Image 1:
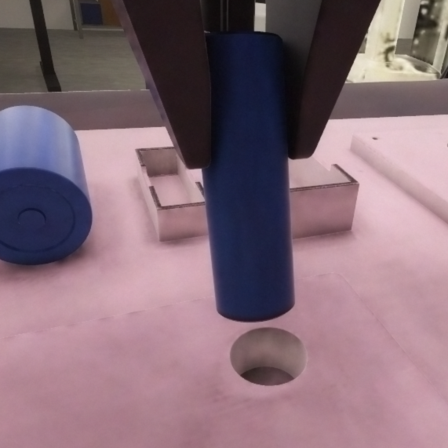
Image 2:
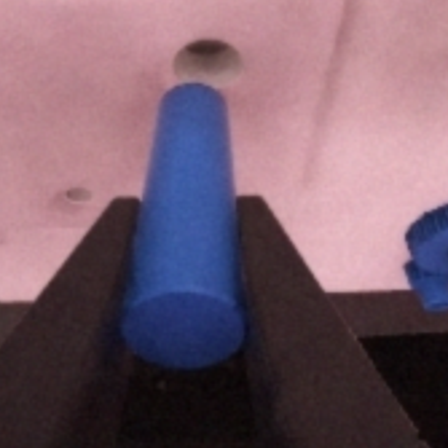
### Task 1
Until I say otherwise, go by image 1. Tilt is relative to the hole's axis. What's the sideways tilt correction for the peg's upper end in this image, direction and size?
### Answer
Right, 7°
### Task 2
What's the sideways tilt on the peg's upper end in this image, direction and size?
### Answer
Left, 7°
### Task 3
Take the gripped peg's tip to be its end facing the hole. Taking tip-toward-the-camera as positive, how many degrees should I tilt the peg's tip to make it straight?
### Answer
-16 degrees
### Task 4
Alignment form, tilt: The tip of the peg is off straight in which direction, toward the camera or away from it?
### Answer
The tip is off straight by 16° toward the camera.
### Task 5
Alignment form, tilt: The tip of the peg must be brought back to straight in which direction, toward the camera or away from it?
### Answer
The tip must be brought back 16° away from the camera.
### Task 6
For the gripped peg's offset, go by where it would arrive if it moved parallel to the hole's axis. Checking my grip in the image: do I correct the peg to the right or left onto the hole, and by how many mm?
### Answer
Right, 3.4 mm
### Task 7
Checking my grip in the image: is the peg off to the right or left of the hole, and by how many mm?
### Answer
Left, 3.4 mm
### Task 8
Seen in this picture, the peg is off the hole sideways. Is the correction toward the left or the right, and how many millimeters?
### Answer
Toward the right, 3.4 mm
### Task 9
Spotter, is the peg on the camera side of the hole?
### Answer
Yes
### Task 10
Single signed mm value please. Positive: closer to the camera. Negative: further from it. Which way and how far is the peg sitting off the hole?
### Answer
1.2
